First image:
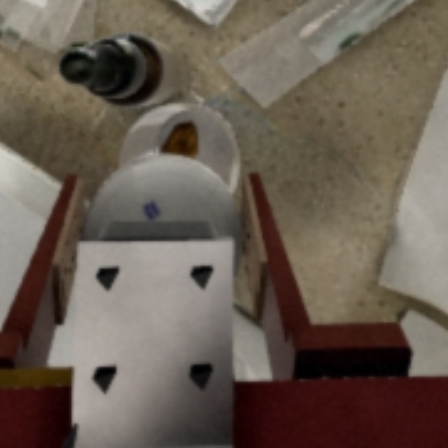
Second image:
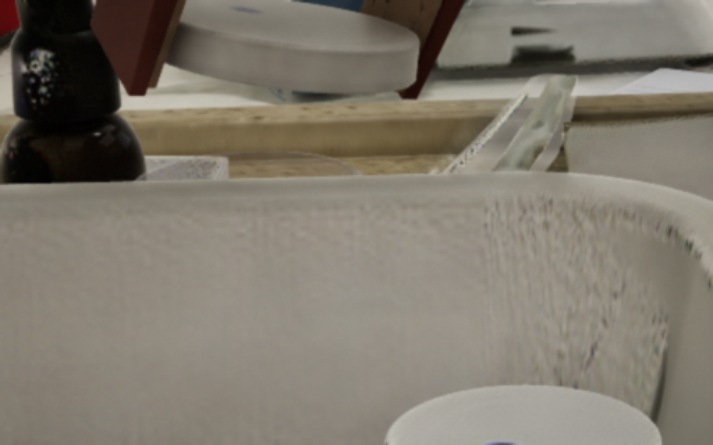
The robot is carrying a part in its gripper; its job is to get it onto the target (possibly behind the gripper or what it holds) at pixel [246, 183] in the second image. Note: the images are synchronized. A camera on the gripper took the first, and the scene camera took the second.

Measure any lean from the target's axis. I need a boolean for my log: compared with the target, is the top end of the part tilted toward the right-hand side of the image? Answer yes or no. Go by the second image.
yes
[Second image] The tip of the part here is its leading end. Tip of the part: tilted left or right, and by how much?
Left by 9°
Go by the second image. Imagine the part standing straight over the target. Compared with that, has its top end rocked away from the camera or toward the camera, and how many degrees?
Away from the camera, 3 degrees.
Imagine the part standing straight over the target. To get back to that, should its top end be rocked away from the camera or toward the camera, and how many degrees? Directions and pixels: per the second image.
Toward the camera, 3 degrees.
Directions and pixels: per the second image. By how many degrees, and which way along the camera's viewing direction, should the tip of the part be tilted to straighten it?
3° away from the camera
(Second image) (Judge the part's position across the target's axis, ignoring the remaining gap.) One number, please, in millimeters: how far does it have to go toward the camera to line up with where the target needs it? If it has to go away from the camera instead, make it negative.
-16.6 mm
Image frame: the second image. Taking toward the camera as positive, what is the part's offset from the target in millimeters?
16.6 mm
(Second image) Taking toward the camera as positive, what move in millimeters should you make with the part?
-16.6 mm
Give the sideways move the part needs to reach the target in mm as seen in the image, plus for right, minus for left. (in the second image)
-8.3 mm
